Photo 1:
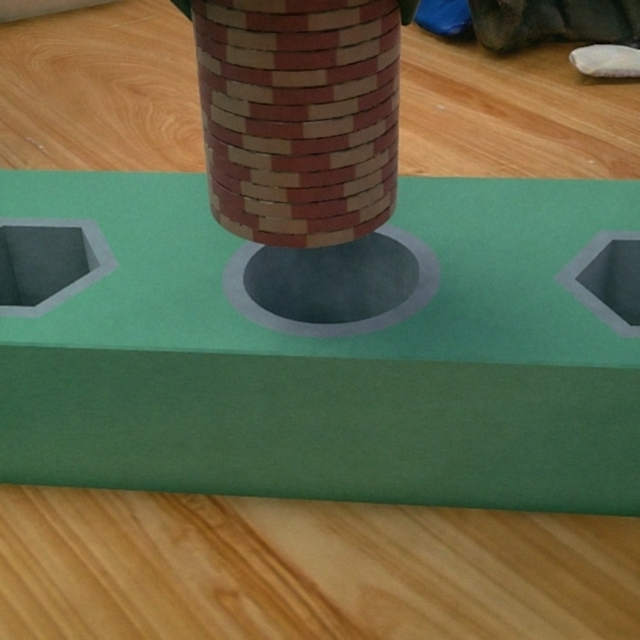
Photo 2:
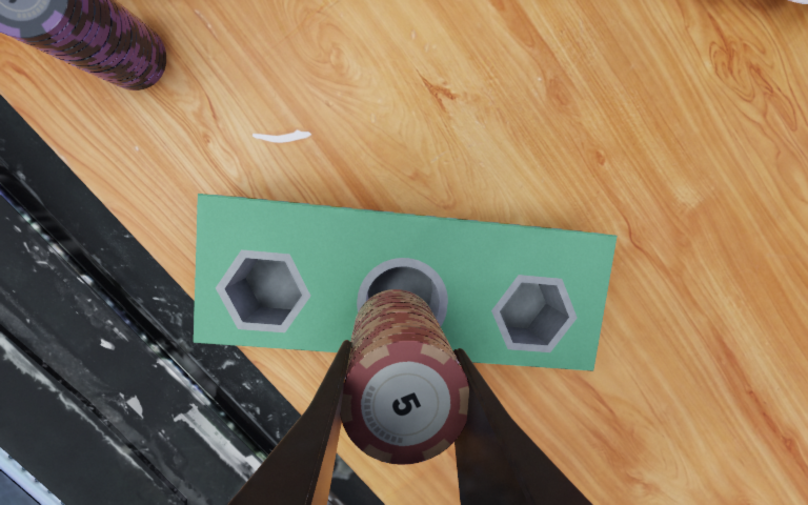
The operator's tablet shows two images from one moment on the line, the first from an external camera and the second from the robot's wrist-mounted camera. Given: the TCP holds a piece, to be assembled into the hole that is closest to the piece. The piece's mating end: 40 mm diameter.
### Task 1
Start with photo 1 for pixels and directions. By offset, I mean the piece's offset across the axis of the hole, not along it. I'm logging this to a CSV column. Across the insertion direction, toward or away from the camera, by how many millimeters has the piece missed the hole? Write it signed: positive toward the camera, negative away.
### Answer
6.3
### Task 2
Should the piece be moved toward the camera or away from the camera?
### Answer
away from the camera
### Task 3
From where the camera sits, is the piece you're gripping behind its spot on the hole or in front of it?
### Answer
In front
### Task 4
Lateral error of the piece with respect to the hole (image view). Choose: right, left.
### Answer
Left
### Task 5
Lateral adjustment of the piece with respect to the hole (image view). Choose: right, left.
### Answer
Right
